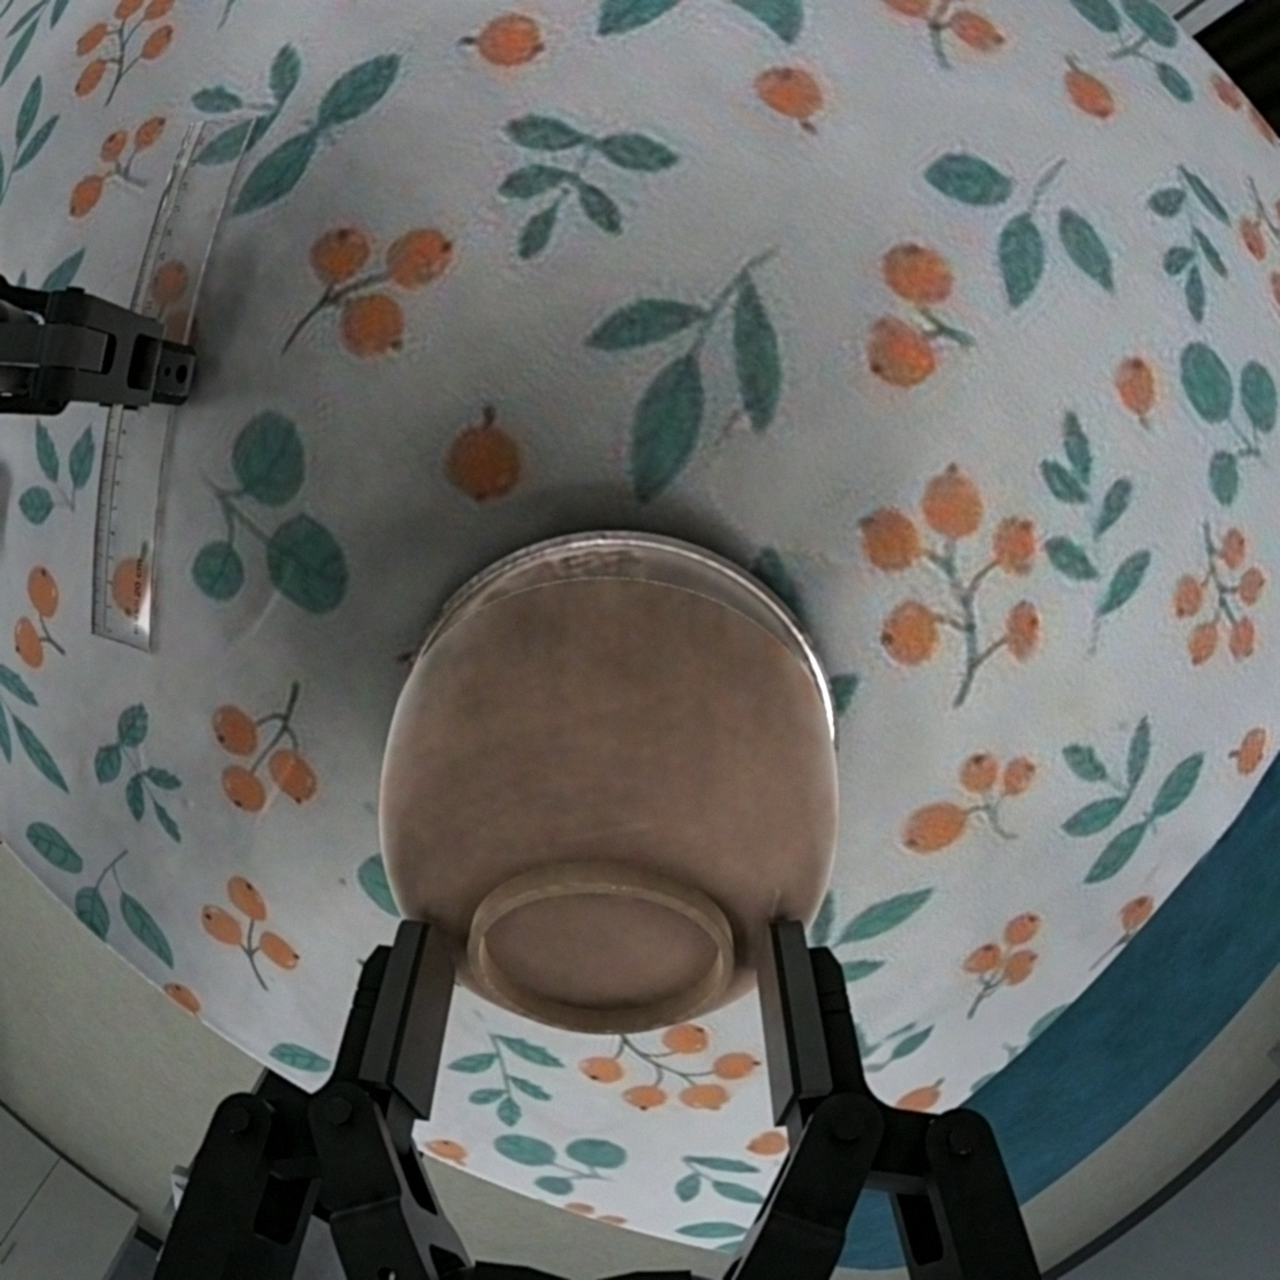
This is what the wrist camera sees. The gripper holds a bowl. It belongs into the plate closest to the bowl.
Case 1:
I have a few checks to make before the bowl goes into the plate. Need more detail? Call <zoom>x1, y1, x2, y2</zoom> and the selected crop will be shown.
<zoom>260, 380, 1010, 1130</zoom>
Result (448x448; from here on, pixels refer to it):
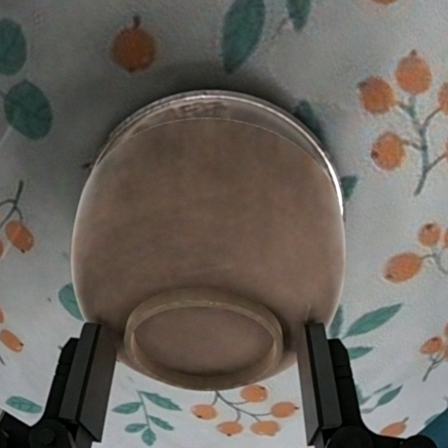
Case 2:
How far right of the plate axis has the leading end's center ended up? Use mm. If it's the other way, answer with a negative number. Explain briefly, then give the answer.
Leading end at [209, 244], plate at [211, 229]
Gap along the axis ≈ 29.1 mm
Pushed straight in, it lands at [211, 219]
Its miss has a component of 1.1 px left
Scale that way ≈ 1.94 px/mm
Offset = 1.1 / 1.94 = 0.6 mm
Final answer: -0.6
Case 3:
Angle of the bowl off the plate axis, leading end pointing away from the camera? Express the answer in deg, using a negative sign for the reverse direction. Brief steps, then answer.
Leading end at [209, 244]
50 mm back along its center line: [204, 332]
If it were straight, that would be at [202, 309]
The difference has a component of 25.2 px away from the camera
At about 2.28 px/mm, that's 25.2 / 2.28 = 11.1 mm
Its tail end leans asin(11.1 / 50) = 13° that way, so its leading end points towards the camera
Final answer: -13
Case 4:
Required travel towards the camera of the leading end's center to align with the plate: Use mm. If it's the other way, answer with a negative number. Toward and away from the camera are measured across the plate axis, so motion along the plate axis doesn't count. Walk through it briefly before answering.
Leading end at [209, 244], plate at [211, 229]
Gap along the axis ≈ 29.1 mm
Pushed straight in, it lands at [211, 219]
Its miss has a component of 10.6 px towards the camera
Scale that way ≈ 1.77 px/mm
Offset = 10.6 / 1.77 = 6.0 mm
Final answer: -6.0
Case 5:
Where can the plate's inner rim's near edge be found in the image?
[224, 99]
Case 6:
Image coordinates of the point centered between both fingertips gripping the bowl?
[203, 341]
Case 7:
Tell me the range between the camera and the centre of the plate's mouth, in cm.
20.5 cm
